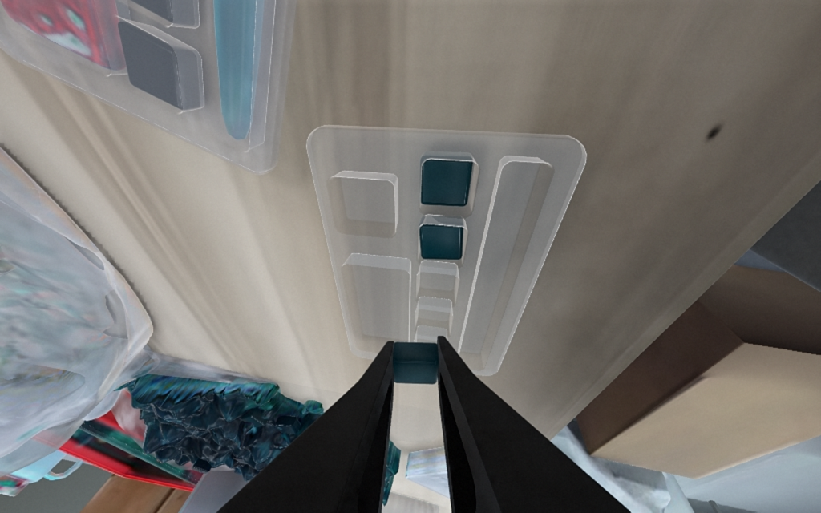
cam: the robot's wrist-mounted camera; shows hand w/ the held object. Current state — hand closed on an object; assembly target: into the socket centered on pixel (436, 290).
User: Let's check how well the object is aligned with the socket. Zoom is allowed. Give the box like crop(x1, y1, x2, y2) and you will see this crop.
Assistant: crop(340, 230, 530, 420)
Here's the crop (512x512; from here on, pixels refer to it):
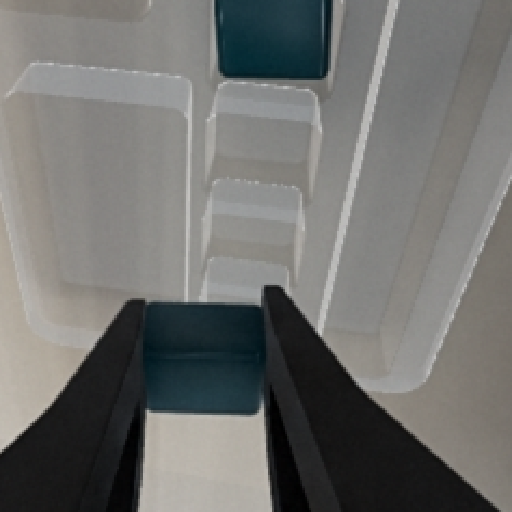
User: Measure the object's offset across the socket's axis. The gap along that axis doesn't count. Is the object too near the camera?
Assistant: No
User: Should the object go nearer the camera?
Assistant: Yes
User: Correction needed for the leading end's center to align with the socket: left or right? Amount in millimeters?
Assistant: Right, 6.7 mm
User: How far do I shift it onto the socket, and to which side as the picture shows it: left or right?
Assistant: 6.7 mm to the right
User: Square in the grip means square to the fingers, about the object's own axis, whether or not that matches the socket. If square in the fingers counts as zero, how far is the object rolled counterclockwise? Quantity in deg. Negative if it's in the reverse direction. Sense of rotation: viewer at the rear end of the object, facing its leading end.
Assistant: -1
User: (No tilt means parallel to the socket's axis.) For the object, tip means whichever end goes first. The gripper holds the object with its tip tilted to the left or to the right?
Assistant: The tip is tilted to the left.
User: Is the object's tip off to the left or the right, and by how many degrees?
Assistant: The left, 7°
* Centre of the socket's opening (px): [260, 163]
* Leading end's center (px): [203, 331]
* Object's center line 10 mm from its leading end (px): [202, 388]
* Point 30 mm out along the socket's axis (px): [249, 293]
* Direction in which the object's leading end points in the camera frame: [0.03, -0.60, 0.80]
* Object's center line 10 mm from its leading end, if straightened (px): [195, 387]
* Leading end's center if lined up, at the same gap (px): [249, 294]
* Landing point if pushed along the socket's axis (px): [222, 202]
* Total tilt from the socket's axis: 7 deg
